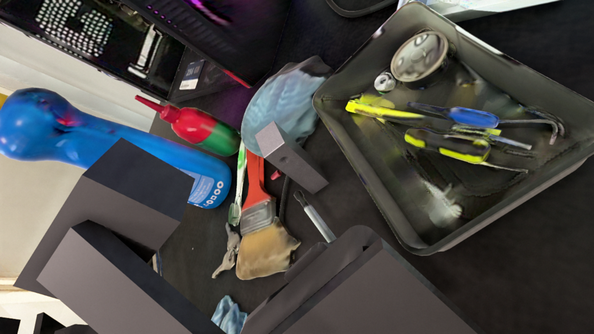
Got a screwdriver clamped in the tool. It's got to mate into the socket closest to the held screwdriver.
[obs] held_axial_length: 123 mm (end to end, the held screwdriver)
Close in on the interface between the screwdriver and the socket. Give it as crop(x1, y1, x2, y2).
crop(230, 140, 330, 240)
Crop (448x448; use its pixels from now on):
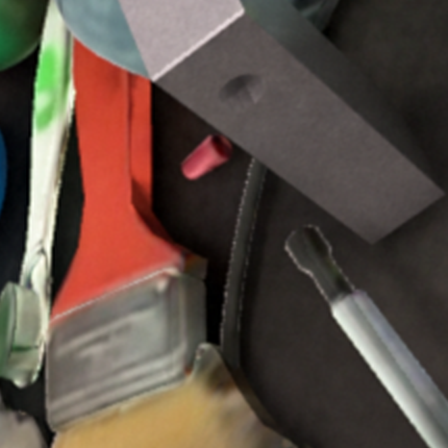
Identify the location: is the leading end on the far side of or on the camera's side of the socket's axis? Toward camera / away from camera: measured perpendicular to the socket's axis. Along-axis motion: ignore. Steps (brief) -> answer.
Leading end at (299,235), socket at (241,92)
Gap along the axis ≈ 25.0 mm
Pushed straight in, it lands at (249,127)
Its miss has a component of 34.6 px away from the camera
Scale that way ≈ 3.71 px/mm
Offset = 34.6 / 3.71 = 9.3 mm
=> Far side
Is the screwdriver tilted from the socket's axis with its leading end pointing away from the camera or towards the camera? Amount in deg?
9° towards
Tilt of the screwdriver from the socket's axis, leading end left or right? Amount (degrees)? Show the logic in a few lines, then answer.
Leading end at (299,235)
30 mm back along its center line: (407,380)
If it were straight, that would be at (370,388)
The difference has a component of 37.5 px right
At about 6.67 px/mm, that's 37.5 / 6.67 = 5.6 mm
Its back end leans asin(5.6 / 30) = 11° that way, so its leading end points left
=> 11° left
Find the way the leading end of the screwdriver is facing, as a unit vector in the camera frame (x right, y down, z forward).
[-0.55, -0.69, 0.48]
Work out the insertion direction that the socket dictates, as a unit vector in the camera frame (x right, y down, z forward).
[-0.35, -0.70, 0.62]
